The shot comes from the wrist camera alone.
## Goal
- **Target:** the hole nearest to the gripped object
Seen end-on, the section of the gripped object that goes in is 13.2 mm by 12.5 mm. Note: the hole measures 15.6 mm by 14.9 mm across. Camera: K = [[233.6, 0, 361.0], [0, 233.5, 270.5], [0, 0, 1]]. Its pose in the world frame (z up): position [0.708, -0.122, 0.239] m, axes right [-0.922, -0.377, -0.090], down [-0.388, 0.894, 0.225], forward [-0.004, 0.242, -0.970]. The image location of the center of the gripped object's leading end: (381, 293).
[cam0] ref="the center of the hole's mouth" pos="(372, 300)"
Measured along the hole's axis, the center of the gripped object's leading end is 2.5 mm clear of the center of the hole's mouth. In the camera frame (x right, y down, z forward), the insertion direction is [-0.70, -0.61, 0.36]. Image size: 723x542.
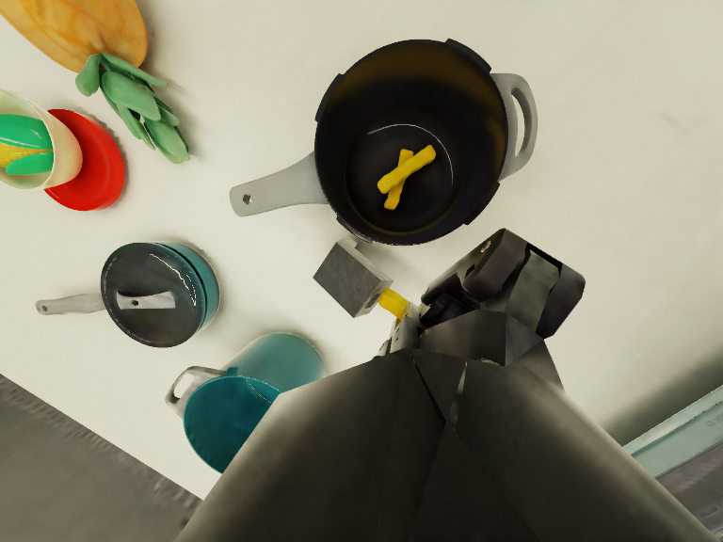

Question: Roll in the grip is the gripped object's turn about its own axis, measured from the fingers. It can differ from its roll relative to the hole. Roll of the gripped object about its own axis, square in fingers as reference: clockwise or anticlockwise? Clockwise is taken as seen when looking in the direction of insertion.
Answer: anticlockwise

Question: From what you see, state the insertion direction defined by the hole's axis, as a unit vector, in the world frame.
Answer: [0.89, -0.19, -0.42]

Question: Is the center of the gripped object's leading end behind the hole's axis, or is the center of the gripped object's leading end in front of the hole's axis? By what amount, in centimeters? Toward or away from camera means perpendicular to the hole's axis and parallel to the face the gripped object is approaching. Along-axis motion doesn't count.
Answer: Hard to tell from this view: probably between 1.00 cm in front and 0.30 cm behind. A closer look or another angle would help.

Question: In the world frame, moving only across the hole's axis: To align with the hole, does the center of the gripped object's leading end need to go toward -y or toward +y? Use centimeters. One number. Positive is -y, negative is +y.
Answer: -0.98

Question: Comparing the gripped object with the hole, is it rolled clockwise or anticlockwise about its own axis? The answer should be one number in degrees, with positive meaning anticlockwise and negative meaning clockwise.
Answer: 24

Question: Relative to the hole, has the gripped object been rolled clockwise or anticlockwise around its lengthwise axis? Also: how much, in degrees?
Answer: 24° anticlockwise

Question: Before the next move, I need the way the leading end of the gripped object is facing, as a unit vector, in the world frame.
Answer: [0.93, -0.18, -0.32]

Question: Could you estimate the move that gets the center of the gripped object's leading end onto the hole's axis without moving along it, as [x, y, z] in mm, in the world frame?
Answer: [1.1, 9.8, -2.3]

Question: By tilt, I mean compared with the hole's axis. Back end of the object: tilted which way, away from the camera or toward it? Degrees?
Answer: Away from the camera, 6°

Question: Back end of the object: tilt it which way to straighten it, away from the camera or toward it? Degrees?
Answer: Toward the camera, 6°

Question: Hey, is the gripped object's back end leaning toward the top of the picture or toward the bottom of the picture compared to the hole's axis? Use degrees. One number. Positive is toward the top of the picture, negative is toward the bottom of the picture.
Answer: 3
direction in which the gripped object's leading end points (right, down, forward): [-0.76, -0.59, 0.27]
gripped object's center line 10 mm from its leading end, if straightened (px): (391, 302)
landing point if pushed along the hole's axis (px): (379, 291)
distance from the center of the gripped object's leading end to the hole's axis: 1.02 cm
